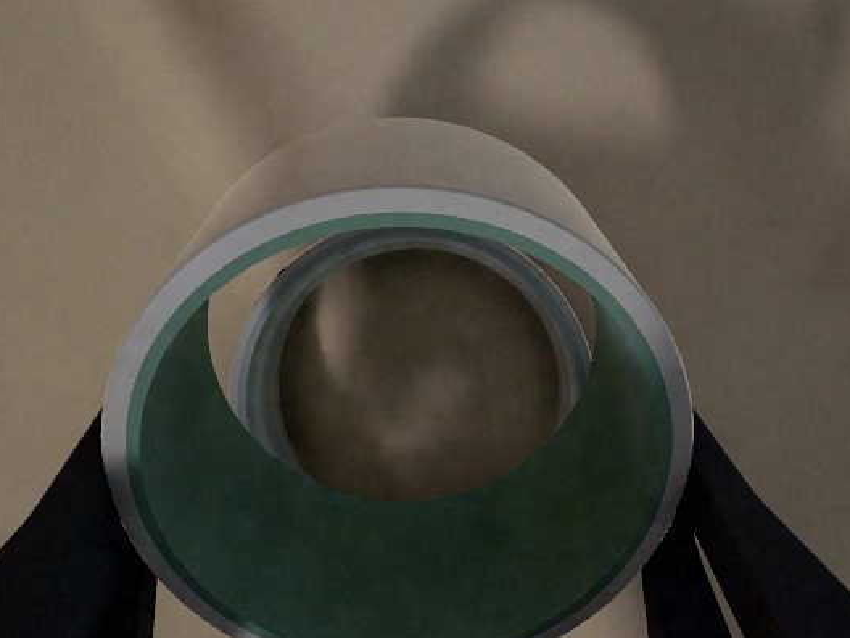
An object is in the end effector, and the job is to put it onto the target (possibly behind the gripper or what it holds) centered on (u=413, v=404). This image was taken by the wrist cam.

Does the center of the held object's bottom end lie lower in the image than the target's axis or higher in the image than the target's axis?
higher
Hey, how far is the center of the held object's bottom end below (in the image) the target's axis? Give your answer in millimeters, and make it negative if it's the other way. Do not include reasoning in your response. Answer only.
-14.4
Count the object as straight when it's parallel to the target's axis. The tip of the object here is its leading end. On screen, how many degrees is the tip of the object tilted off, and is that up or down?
23°, up
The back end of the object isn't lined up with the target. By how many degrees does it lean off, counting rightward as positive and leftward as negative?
+4°
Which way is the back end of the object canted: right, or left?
It's canted right.
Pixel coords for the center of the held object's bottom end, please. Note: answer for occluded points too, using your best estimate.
[406, 345]
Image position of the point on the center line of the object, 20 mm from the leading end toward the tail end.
[407, 394]
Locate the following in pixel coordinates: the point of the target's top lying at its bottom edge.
[415, 584]
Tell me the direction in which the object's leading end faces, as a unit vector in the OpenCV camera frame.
[-0.09, -0.50, 0.86]
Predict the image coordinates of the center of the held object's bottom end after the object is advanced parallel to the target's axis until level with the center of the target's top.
[412, 341]
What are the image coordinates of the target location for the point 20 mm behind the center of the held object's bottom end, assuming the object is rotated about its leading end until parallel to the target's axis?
[398, 350]
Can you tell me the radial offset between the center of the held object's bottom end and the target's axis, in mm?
14.4
